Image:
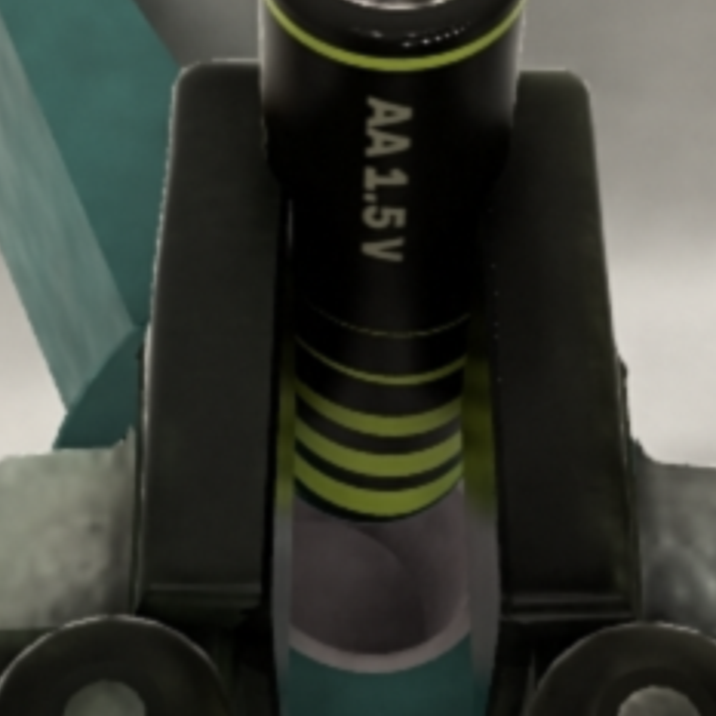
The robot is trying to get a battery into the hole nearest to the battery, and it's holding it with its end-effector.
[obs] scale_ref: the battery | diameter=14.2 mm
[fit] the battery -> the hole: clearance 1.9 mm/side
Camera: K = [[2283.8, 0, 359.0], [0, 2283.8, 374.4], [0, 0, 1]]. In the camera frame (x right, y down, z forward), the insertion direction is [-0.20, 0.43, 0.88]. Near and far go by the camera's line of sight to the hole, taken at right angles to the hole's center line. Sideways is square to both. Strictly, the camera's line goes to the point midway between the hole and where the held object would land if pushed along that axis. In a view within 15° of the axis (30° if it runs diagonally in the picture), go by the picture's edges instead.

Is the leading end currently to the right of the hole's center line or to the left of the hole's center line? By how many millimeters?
Left, 2.8 mm
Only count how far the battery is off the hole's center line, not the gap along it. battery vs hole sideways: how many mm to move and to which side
2.8 mm, right
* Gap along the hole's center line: 16.8 mm
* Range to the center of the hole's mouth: 17.5 cm
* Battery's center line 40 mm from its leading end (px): (389, 69)
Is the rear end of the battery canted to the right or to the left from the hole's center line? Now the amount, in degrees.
Left, 12.6°
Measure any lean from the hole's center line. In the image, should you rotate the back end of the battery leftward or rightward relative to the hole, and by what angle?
Rightward, 12.6°
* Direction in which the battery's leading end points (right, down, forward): [-0.02, 0.55, 0.83]
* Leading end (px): (370, 450)
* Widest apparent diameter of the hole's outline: 237 px
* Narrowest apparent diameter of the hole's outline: 214 px
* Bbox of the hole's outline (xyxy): [247, 434, 479, 654]
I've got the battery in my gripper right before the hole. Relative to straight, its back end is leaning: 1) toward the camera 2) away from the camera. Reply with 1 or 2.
2
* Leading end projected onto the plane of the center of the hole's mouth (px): (324, 539)
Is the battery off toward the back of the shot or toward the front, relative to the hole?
Toward the front
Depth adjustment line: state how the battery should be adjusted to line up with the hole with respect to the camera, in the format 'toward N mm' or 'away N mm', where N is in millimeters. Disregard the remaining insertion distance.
away 1.4 mm
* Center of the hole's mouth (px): (364, 541)
